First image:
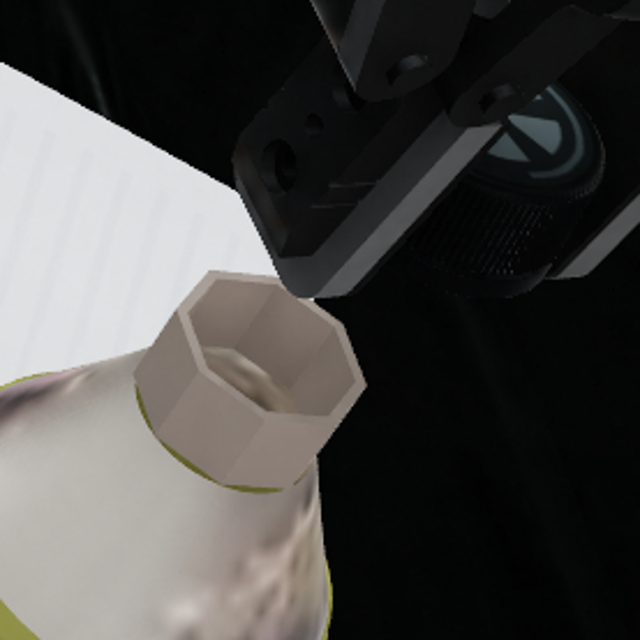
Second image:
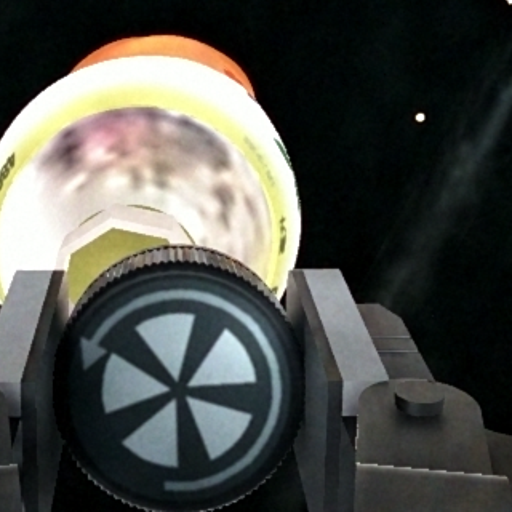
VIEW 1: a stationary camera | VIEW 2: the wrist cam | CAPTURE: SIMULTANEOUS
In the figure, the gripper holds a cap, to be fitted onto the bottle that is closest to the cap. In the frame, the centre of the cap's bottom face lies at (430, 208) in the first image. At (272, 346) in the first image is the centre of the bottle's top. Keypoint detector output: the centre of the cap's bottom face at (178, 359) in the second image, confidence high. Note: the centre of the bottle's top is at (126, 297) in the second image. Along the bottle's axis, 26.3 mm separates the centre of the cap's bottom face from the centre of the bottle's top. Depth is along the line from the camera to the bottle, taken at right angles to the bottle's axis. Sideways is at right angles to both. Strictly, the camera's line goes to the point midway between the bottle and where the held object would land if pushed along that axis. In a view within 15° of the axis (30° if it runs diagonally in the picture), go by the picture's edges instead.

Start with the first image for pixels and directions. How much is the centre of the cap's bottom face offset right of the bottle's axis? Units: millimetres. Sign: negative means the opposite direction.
6
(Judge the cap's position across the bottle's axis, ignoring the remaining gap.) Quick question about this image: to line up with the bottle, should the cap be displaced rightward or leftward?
It should be displaced leftward.
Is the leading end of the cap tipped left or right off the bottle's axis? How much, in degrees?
4° right
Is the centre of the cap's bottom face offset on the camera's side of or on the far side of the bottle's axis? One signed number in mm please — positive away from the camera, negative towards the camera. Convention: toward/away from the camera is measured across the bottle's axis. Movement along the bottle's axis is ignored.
6
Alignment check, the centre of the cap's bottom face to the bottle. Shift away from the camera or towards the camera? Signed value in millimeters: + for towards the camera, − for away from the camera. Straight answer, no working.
6
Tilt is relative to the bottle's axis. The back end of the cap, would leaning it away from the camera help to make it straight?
No
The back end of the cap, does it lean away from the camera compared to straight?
Yes
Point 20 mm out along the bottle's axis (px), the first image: (346, 238)
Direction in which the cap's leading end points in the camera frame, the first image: [-0.37, 0.71, 0.60]
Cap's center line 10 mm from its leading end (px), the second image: (178, 377)
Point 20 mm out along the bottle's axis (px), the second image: (118, 335)
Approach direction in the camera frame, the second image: [0.00, -0.12, 0.99]
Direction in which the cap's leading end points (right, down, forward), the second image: [-0.01, -0.02, 1.00]
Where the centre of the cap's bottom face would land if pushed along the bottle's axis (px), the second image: (179, 306)
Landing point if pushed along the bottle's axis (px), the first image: (330, 350)
